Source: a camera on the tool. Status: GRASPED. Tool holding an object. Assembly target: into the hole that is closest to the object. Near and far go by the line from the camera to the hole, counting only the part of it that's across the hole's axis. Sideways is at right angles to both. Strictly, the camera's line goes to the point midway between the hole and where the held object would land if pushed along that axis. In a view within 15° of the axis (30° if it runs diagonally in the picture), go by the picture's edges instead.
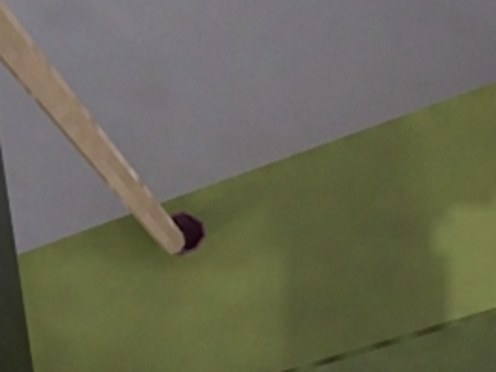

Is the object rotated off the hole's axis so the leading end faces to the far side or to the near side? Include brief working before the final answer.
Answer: If it were straight, the object would be seen about 41° from end-on
It's seen about 32° from end-on
Its back end leans 41 - 32 = 9° to the near side, so its leading end points to the far side
Final answer: far side
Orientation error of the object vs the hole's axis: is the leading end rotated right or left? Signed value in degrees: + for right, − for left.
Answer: 0
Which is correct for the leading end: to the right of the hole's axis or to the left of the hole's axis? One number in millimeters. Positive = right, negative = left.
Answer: -2.6
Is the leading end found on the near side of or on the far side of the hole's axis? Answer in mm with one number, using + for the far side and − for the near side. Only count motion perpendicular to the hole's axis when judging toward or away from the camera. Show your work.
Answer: Leading end at [172, 239], hole at [185, 231]
Gap along the axis ≈ 1.4 mm
Pushed straight in, it lands at [176, 243]
Its miss has a component of 3.3 px to the near side
Scale that way ≈ 4.42 px/mm
Offset = 3.3 / 4.42 = 0.7 mm
Final answer: -0.7
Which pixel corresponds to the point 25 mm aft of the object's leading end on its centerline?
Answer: [119, 174]
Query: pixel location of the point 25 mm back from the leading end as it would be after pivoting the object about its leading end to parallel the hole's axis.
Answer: [108, 160]
